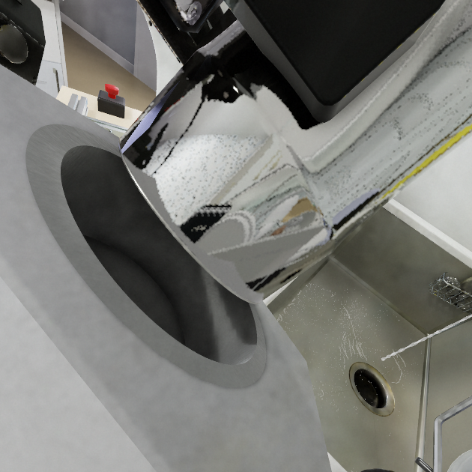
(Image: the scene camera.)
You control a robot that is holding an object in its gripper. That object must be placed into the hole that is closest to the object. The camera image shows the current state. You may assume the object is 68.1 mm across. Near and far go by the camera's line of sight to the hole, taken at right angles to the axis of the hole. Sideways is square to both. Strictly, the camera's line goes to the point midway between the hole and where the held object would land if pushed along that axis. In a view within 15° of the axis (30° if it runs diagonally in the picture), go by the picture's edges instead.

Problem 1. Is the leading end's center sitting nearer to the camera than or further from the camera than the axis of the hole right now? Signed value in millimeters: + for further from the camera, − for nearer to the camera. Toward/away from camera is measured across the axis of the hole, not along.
+16
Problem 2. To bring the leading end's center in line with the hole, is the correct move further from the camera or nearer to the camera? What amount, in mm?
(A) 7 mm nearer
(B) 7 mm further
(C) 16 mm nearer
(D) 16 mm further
C
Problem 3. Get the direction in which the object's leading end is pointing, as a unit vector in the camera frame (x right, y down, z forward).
[-0.77, 0.57, 0.28]
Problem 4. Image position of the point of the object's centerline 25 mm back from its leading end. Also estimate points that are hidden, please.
(260, 175)
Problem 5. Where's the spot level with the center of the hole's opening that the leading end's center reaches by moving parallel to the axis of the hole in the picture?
(191, 234)
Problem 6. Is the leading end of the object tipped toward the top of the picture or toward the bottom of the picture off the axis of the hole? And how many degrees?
1° down
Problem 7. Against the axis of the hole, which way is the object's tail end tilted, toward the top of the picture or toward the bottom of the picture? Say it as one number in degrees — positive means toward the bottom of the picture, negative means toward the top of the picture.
-1
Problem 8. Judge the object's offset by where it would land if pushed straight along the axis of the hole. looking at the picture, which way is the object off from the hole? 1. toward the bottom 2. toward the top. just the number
2
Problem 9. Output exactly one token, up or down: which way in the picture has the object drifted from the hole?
up
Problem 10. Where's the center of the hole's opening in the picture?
(188, 253)
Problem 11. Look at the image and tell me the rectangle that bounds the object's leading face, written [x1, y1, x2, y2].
[118, 137, 261, 304]
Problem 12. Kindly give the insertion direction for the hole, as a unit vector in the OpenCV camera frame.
[-0.79, 0.55, 0.28]
